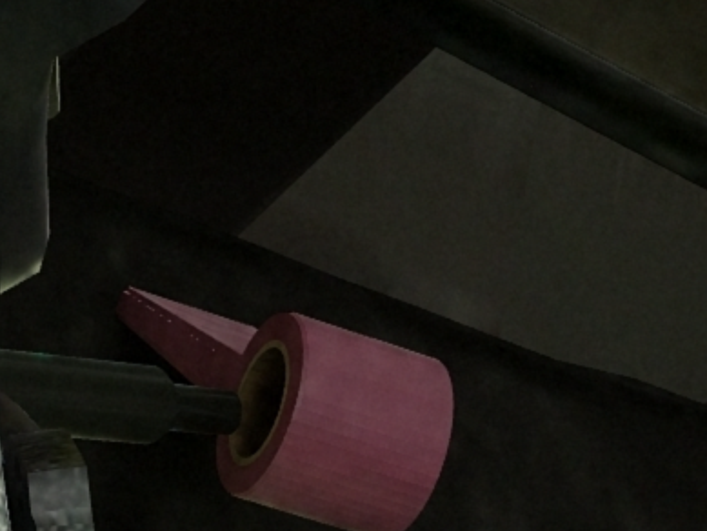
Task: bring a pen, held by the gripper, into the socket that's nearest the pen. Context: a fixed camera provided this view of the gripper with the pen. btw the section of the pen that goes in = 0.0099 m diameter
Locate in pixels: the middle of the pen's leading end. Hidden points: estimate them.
(227, 412)

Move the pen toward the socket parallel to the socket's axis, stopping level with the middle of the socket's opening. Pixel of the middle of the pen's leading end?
(244, 418)

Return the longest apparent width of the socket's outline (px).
116

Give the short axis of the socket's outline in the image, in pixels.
43

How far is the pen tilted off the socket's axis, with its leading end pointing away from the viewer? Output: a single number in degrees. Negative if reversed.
19

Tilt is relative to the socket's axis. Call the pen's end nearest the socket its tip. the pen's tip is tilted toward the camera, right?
no

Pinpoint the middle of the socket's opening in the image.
(258, 402)

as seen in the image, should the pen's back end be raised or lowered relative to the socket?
it should be raised.

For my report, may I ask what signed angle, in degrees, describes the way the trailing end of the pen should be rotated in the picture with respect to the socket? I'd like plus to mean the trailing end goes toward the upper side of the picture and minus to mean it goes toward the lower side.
+9°

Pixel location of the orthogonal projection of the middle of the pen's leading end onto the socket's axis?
(241, 397)

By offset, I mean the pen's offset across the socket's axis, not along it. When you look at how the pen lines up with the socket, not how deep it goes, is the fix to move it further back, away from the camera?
No

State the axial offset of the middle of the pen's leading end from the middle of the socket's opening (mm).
2.5

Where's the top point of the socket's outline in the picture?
(276, 347)

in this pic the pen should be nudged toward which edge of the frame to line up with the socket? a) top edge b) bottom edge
a

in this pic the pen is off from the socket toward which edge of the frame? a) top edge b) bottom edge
b
